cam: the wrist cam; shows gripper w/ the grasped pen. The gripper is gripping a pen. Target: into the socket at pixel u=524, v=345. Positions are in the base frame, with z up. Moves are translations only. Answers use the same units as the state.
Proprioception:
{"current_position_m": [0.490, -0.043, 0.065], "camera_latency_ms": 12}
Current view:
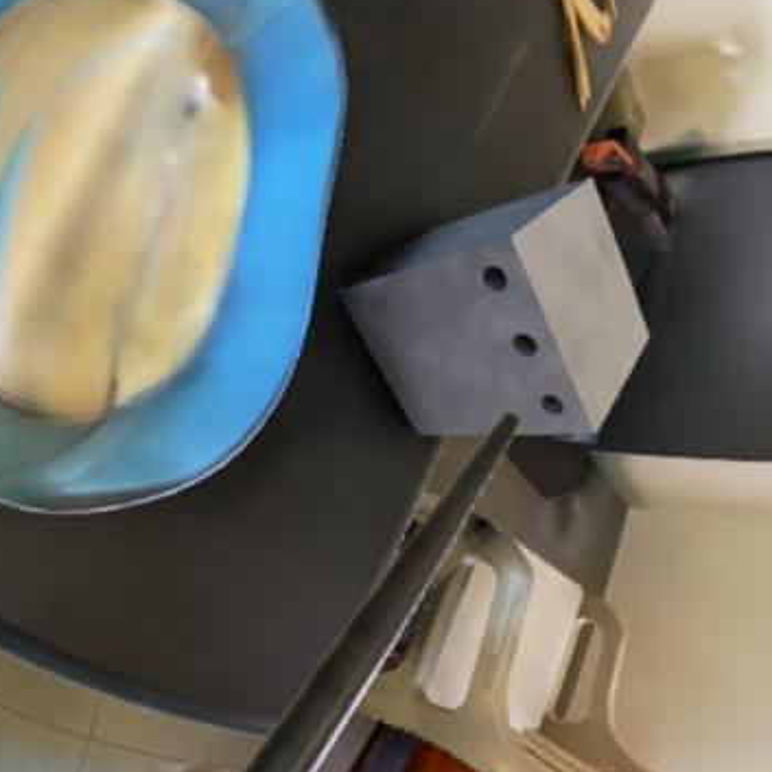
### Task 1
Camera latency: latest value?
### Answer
12 ms
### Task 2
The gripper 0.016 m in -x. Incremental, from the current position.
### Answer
[-0.016, 0.000, 0.000]
